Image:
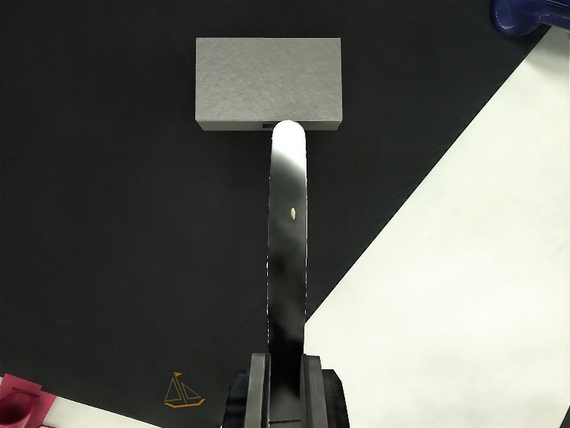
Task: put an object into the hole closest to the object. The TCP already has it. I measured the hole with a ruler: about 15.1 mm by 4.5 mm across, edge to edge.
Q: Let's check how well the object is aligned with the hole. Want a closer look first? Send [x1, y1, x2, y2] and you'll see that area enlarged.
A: [230, 90, 390, 250]
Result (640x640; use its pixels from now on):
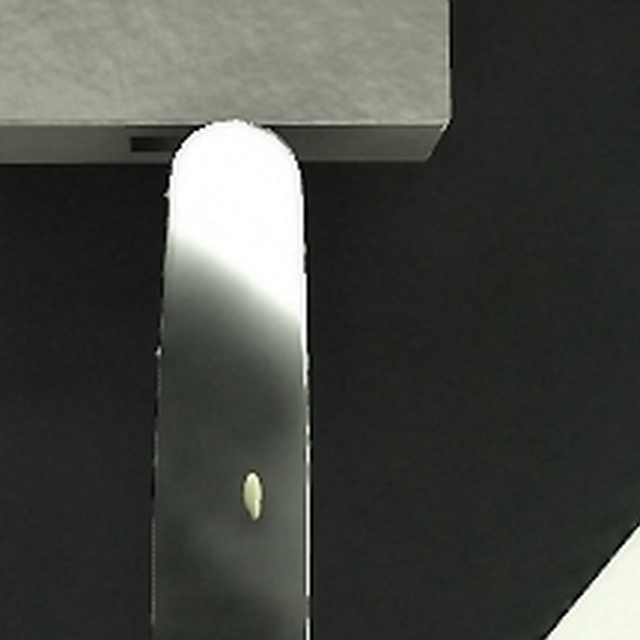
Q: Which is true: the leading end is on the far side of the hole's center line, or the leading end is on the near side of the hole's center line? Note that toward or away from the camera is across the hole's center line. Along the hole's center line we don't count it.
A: near side
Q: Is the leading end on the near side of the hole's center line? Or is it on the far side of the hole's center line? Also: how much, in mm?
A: near side, 7.9 mm
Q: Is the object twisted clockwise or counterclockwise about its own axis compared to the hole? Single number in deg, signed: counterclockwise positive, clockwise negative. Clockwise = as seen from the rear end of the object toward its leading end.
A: -6
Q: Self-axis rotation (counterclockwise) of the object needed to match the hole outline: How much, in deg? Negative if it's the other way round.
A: 6
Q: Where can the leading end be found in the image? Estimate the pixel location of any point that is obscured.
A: (234, 126)
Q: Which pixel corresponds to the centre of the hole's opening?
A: (204, 144)
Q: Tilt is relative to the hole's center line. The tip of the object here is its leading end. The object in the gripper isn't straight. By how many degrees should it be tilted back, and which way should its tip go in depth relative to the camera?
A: 6°, tip away from the camera
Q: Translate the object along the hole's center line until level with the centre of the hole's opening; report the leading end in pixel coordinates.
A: (234, 113)
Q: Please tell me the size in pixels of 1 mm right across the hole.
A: 10.1
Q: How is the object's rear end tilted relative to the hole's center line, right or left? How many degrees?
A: left, 1 deg
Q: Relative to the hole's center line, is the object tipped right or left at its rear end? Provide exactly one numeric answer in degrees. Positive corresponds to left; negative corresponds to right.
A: 1
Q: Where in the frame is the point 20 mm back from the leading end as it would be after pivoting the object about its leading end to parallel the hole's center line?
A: (237, 339)
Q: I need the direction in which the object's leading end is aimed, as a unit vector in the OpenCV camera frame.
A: [0.01, -1.00, -0.04]
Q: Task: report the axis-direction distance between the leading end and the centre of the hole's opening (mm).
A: 1.2 mm
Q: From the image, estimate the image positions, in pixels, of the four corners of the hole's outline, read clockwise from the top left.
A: (127, 136), (281, 135), (278, 151), (130, 152)
